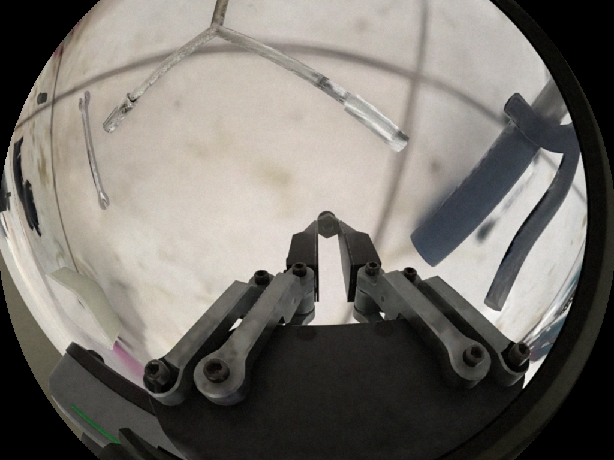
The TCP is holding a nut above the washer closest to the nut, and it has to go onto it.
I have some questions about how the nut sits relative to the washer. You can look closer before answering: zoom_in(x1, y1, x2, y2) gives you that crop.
zoom_in(280, 160, 380, 260)
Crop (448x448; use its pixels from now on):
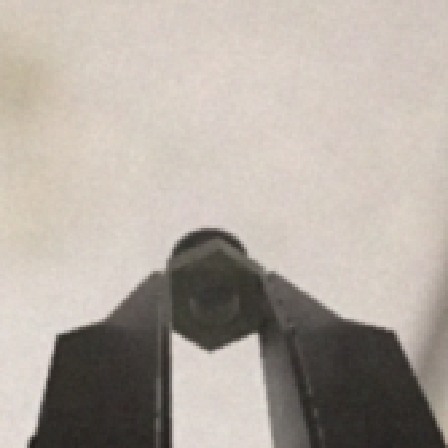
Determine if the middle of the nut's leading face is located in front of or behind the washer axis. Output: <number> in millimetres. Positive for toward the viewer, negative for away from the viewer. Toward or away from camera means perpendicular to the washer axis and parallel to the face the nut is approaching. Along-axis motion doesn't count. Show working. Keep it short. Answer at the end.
Leading end at x=212, y=286, washer at x=209, y=272
Gap along the axis ≈ 9.5 mm
Pushed straight on, it lands at x=210, y=263
Its miss has a component of 9.2 px toward the viewer
Scale that way ≈ 6.0 px/mm
Offset = 9.2 / 6.0 = 1.5 mm
Answer: 1.5
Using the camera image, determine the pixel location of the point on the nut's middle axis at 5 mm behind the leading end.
x=214, y=300
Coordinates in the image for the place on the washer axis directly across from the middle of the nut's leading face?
x=211, y=296
